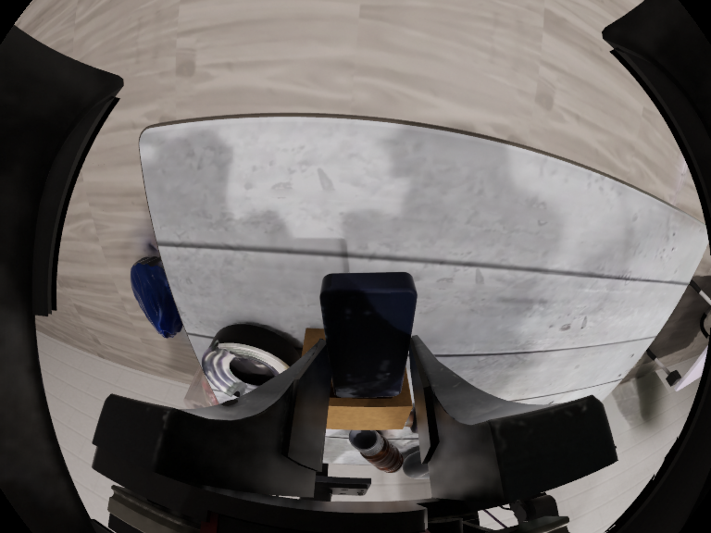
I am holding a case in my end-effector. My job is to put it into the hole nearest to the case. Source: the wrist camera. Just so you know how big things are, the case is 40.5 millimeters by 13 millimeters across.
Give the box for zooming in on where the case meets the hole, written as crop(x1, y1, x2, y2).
crop(240, 230, 460, 450)
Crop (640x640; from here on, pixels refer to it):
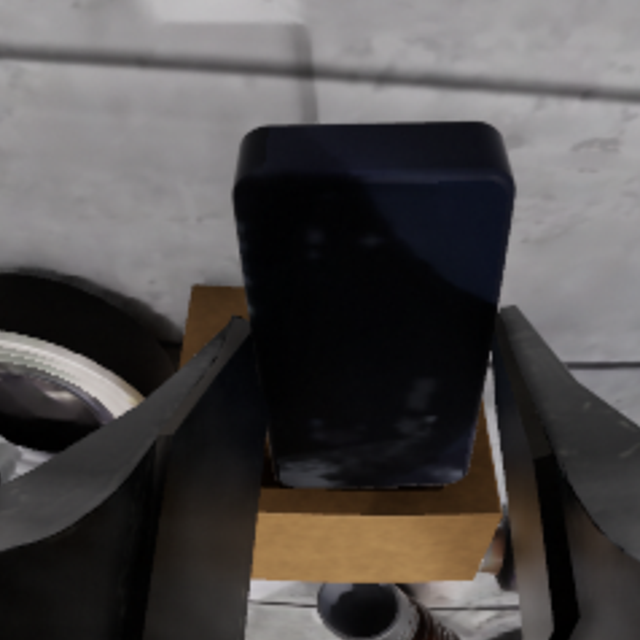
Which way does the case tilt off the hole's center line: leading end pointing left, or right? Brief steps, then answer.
Leading end at (370, 463)
50 mm back along its center line: (372, 315)
If it were straight, that would be at (399, 305)
The difference has a component of 24.9 px left
At about 5.81 px/mm, that's 24.9 / 5.81 = 4.3 mm
Its tail end leans asin(4.3 / 50) = 5° that way, so its leading end points right
So: Right
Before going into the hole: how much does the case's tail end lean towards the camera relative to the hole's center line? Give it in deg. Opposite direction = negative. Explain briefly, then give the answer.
Leading end at (370, 463)
50 mm back along its center line: (372, 315)
If it were straight, that would be at (399, 305)
The difference has a component of 12.9 px towards the camera
At about 4.15 px/mm, that's 12.9 / 4.15 = 3.1 mm
Its tail end leans asin(3.1 / 50) = 4° that way, so its leading end points away from the camera
So: 4
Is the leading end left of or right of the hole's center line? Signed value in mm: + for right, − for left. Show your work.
Leading end at (370, 463), hole at (349, 464)
Gap along the axis ≈ 4.6 mm
Pushed straight in, it lands at (368, 474)
Its miss has a component of 20.7 px right
Scale that way ≈ 4.55 px/mm
Offset = 20.7 / 4.55 = 4.5 mm
So: 4.5
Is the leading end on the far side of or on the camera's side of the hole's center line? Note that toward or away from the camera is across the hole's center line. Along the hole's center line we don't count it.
Camera's side
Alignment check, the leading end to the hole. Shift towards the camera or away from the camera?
Away
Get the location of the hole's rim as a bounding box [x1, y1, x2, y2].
[253, 435, 444, 490]
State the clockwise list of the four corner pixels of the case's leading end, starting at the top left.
(284, 439), (455, 435), (460, 486), (281, 490)
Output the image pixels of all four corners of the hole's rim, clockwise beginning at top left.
(256, 435), (439, 440), (444, 490), (253, 487)
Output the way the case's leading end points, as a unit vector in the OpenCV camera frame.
[0.02, 0.82, 0.58]
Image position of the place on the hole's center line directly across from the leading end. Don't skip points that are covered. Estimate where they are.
(351, 453)
